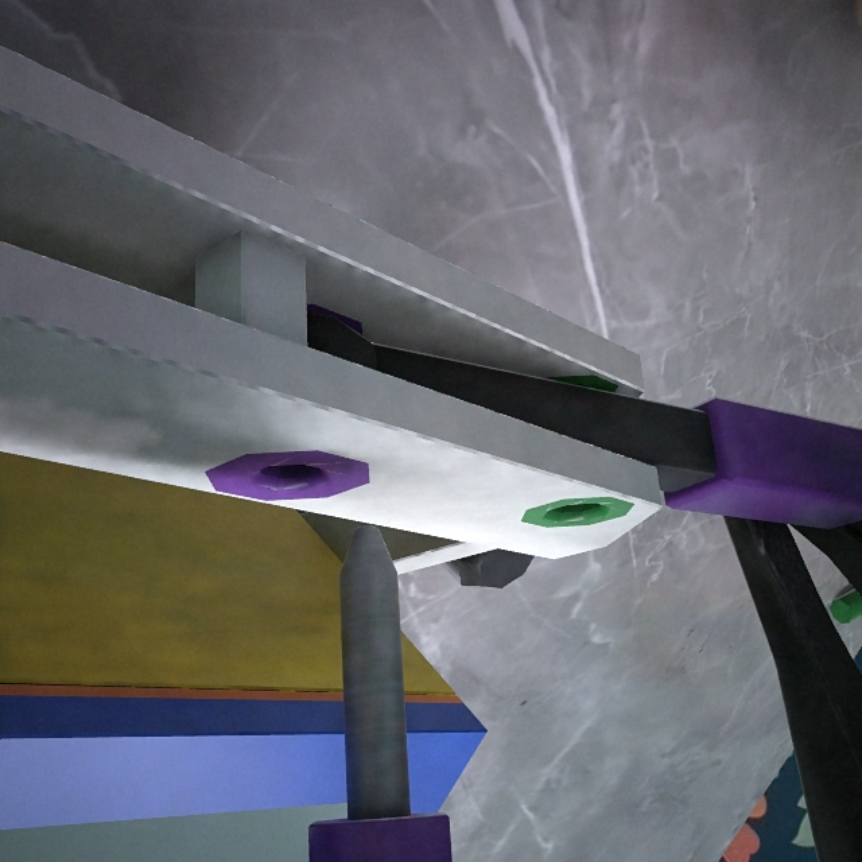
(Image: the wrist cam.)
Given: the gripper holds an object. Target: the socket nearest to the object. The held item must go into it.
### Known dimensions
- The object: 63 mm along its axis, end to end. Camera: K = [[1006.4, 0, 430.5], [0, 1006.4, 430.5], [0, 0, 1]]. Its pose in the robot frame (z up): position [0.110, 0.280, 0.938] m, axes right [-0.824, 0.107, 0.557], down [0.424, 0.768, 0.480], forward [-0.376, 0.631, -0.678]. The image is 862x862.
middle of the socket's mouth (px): (290, 477)
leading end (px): (366, 527)
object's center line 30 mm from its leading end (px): (380, 838)
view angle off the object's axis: 76°
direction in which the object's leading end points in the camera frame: [-0.06, -0.94, 0.33]
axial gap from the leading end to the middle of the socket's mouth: 7 mm
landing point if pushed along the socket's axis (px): (363, 467)
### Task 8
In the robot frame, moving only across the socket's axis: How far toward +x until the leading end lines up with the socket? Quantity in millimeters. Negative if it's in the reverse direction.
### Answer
+7
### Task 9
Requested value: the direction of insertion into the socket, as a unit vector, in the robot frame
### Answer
[-0.47, -0.52, -0.72]
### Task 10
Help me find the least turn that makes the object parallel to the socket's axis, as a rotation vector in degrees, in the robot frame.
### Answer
[1, 0, 0]
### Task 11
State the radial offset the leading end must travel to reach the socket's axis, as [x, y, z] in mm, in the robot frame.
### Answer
[6.5, 0.9, -4.9]
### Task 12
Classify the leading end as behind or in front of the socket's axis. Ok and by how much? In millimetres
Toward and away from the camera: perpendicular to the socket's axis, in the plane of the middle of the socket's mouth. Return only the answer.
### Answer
in front, 2 mm
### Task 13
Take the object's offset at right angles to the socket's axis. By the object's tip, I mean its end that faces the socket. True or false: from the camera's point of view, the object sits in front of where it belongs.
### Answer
True
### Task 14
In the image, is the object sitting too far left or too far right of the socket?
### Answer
Right
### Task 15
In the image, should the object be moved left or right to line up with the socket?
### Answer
Left
